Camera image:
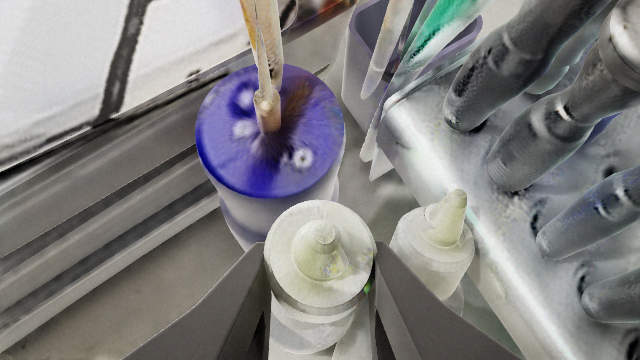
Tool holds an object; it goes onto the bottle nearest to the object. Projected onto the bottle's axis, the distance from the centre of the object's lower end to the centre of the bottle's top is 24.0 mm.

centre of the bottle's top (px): [301, 285]
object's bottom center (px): [317, 273]
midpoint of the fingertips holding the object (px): [319, 264]
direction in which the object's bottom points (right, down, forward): [-0.01, 0.34, 0.94]
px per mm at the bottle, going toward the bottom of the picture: 3.7
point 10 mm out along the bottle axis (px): [300, 281]
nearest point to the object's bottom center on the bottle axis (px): [298, 275]

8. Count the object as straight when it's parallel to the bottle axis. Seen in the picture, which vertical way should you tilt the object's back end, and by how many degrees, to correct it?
Down, 3°

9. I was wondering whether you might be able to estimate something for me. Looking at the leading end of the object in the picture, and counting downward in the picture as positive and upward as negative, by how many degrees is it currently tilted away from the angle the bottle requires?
+3°

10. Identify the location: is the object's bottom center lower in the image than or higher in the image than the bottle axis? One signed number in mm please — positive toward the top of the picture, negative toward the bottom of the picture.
1
